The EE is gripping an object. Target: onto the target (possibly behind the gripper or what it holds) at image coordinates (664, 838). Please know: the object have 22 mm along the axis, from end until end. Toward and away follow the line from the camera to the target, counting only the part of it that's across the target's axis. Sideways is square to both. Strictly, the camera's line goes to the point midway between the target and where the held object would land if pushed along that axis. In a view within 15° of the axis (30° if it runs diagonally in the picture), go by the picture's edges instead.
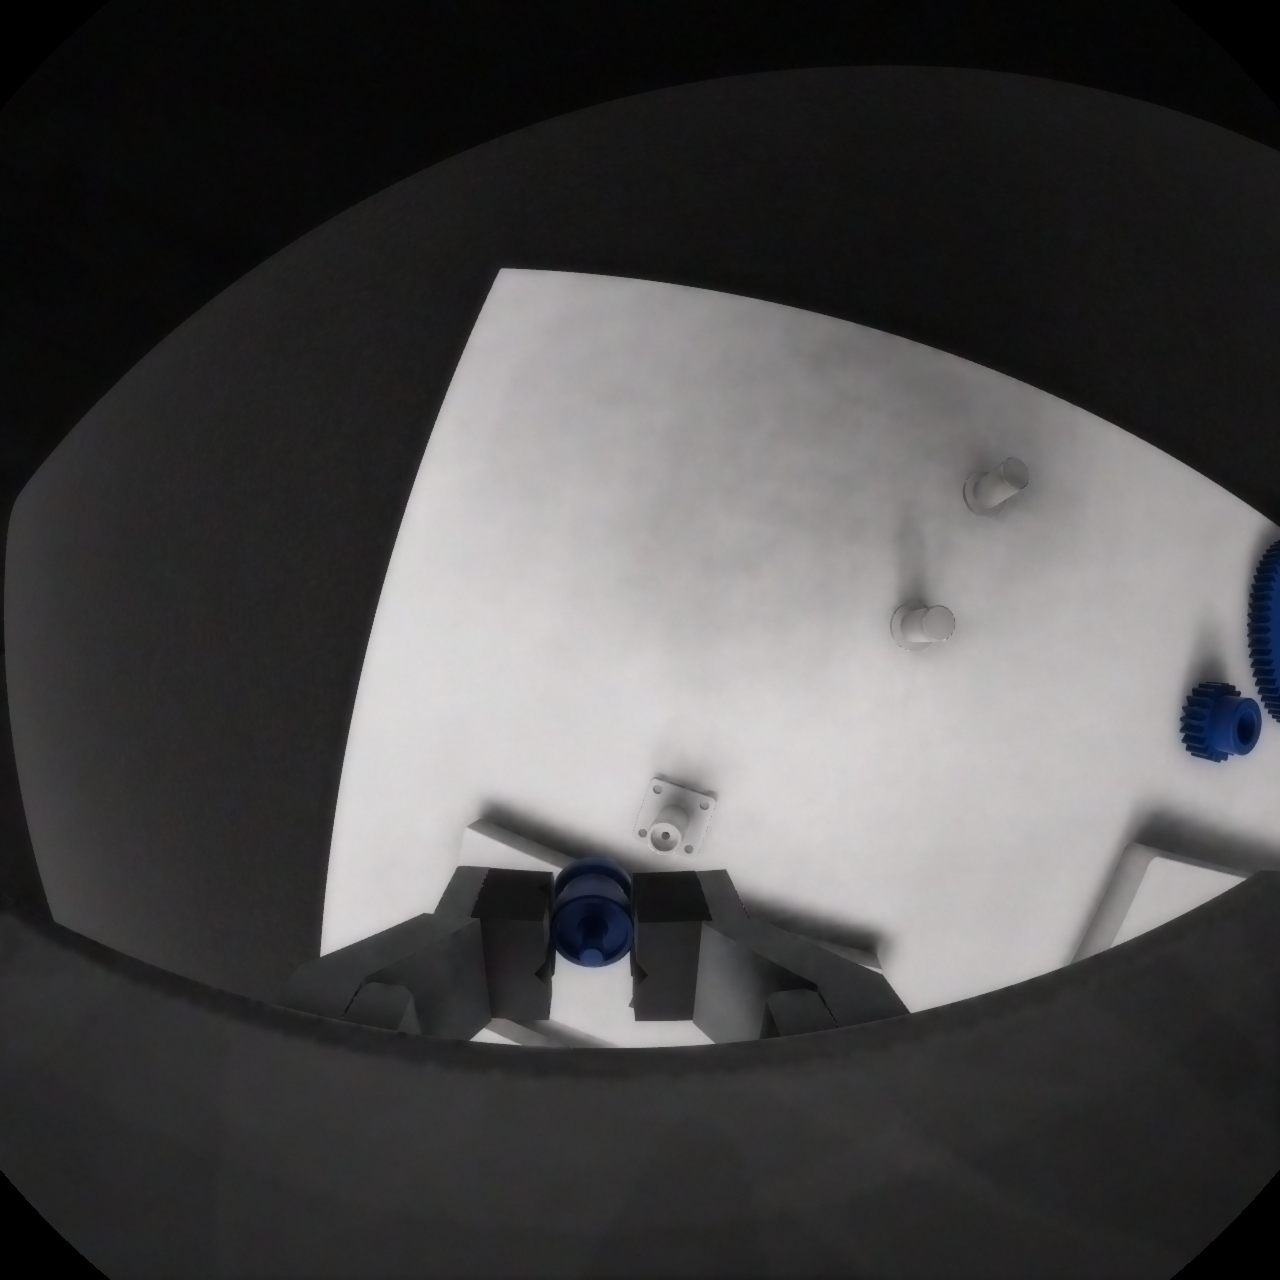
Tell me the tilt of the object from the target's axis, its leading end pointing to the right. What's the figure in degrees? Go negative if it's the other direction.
-13

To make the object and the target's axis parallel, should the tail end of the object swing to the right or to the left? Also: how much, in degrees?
left, 13°

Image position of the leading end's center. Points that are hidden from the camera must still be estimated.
(593, 893)

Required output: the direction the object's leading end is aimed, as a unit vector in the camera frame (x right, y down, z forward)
[-0.07, 0.01, 1.00]

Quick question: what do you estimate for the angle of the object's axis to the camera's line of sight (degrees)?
25°

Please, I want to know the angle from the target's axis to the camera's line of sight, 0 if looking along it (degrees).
21°

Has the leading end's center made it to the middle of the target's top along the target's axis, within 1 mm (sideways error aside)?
no

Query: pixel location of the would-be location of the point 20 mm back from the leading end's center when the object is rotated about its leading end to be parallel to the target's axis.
(556, 946)

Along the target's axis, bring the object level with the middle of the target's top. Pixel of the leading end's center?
(632, 835)

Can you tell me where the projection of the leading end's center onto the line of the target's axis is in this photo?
(634, 898)
